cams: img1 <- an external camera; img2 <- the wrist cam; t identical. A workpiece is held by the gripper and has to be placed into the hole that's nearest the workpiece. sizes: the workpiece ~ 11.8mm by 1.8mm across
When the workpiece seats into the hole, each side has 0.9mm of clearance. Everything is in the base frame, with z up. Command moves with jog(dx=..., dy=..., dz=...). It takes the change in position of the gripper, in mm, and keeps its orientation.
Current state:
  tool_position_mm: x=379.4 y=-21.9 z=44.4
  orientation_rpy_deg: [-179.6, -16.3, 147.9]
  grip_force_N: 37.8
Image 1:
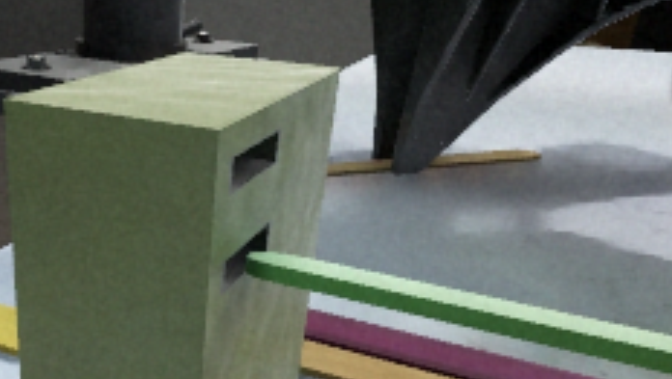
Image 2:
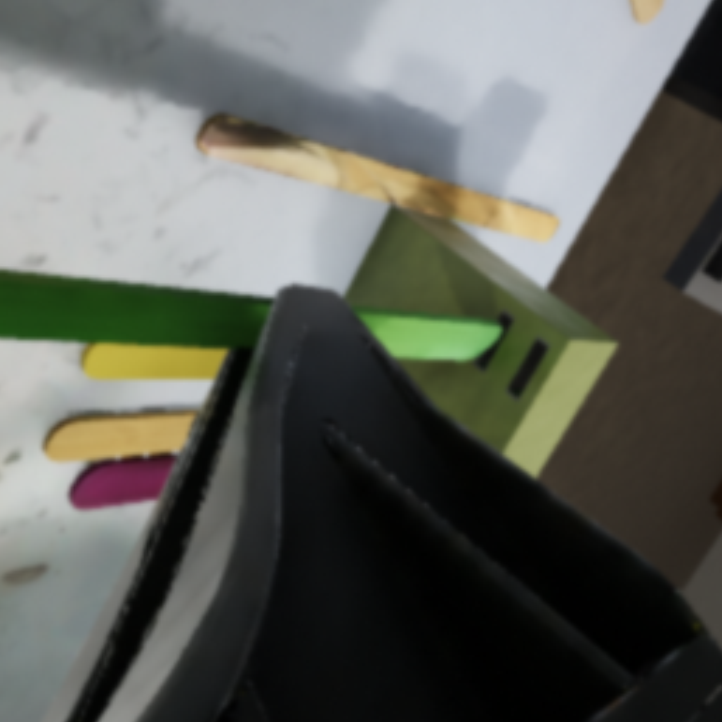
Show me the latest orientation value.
[-179.6, -16.3, 147.9]
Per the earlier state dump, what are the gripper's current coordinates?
x=379.4 y=-21.9 z=44.4
